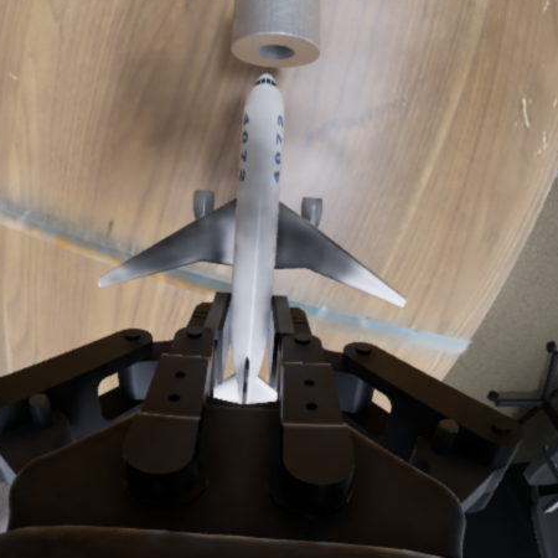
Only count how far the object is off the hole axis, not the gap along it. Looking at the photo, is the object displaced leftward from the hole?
Yes
